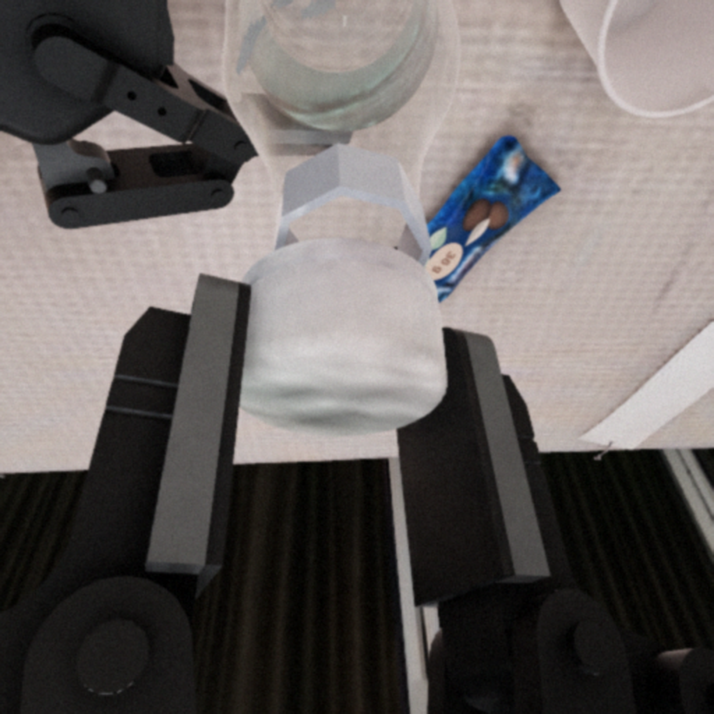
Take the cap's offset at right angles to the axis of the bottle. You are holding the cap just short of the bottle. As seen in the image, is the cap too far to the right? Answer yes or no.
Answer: No
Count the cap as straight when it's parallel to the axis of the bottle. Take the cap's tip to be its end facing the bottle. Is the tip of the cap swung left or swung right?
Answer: It's swung right.
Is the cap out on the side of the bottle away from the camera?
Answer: Yes
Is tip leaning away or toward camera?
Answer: toward
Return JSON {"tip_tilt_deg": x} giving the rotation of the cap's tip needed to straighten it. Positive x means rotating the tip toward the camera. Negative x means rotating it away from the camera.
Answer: {"tip_tilt_deg": -13}
